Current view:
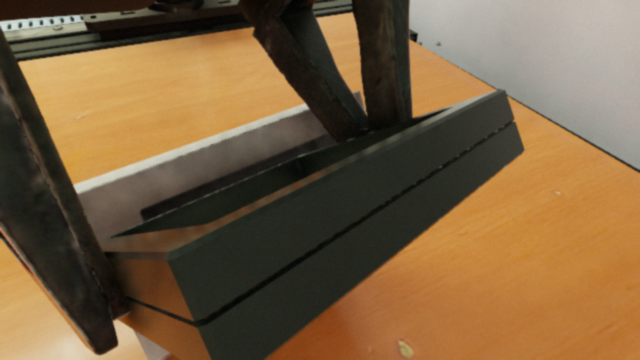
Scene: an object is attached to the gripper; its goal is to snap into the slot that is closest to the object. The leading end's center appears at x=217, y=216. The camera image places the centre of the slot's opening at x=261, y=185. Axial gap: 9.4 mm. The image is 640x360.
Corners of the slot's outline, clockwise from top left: x=138, y=210, x=341, y=127, x=352, y=167, x=160, y=258
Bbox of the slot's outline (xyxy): [138, 127, 352, 258]
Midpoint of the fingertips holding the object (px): x=289, y=227
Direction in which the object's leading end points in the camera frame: [-0.61, 0.14, 0.78]
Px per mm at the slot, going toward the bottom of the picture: 3.1
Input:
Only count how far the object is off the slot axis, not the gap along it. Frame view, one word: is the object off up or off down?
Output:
down
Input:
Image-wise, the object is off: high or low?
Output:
Low
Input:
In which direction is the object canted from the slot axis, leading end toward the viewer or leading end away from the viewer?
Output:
Toward
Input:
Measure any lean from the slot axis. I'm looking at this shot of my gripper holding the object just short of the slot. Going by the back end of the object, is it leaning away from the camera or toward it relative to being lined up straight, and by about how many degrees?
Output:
Away from the camera, 3°
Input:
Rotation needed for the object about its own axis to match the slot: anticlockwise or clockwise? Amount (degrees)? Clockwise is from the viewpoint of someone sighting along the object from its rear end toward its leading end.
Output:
Anticlockwise, 1°
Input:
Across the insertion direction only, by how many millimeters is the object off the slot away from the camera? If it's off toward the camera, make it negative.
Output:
-13.9 mm
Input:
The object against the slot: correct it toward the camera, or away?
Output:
away
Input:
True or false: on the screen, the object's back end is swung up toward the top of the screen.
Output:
True
